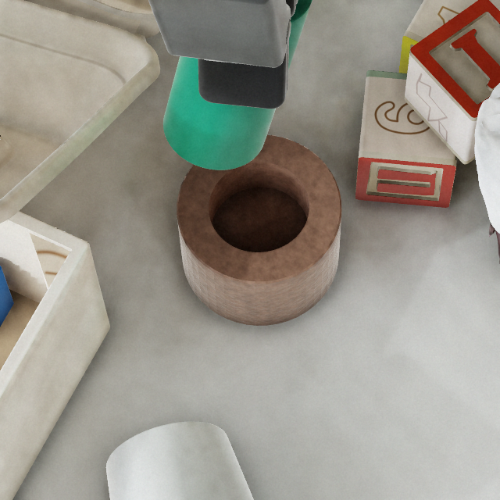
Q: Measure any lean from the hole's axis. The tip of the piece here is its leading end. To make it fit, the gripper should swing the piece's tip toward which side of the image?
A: Right
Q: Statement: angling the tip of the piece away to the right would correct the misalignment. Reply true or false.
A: true
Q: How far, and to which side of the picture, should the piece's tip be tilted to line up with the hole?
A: 12° to the right
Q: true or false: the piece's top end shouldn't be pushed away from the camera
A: true
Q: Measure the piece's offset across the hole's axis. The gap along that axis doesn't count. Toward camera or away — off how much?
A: 1.5 mm away from the camera.
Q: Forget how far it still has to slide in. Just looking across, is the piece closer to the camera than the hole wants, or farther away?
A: farther away
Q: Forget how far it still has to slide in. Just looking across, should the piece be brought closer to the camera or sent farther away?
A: closer
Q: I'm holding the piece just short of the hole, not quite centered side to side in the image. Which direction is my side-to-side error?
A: Leftward.
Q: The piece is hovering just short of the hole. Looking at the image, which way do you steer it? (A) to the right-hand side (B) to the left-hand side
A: A
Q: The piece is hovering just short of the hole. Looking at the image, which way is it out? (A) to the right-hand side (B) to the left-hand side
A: B
